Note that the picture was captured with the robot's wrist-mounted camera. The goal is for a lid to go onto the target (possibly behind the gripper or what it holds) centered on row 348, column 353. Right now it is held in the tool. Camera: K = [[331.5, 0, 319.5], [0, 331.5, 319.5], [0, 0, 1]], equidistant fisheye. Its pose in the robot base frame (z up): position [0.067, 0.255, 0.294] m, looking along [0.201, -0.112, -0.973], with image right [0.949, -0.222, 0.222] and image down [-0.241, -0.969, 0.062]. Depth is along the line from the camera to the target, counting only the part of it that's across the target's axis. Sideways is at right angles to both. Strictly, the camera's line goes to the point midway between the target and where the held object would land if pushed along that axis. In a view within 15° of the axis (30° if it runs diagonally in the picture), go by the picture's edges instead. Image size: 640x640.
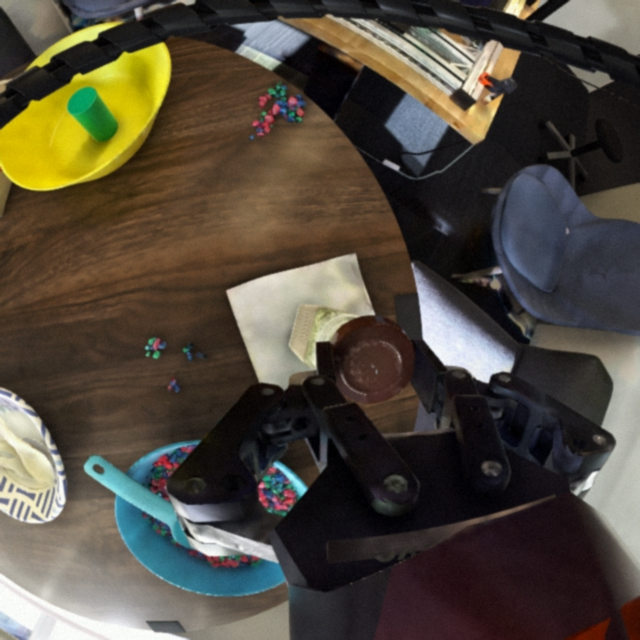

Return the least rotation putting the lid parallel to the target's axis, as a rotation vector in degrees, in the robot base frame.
[-13, 15, 0]
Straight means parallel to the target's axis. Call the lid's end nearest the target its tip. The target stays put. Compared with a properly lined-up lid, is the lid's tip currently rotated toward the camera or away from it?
The tip is rotated 4° away from the camera.
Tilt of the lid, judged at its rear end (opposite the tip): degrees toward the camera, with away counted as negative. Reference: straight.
4°
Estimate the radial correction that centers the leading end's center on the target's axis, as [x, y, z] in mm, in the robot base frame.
[-0.1, 0.2, 0.0]
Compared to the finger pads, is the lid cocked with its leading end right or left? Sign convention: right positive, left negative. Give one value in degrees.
2
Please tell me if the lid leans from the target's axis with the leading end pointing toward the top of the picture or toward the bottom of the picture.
Up
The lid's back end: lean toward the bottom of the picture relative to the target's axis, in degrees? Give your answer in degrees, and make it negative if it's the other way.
19
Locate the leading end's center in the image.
(369, 355)
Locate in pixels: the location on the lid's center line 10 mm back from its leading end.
(372, 364)
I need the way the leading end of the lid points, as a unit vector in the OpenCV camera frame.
[-0.02, -0.33, 0.94]
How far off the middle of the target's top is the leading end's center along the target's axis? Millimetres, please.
25.9 mm
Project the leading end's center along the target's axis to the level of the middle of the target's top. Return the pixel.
(353, 348)
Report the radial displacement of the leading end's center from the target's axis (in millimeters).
0.2
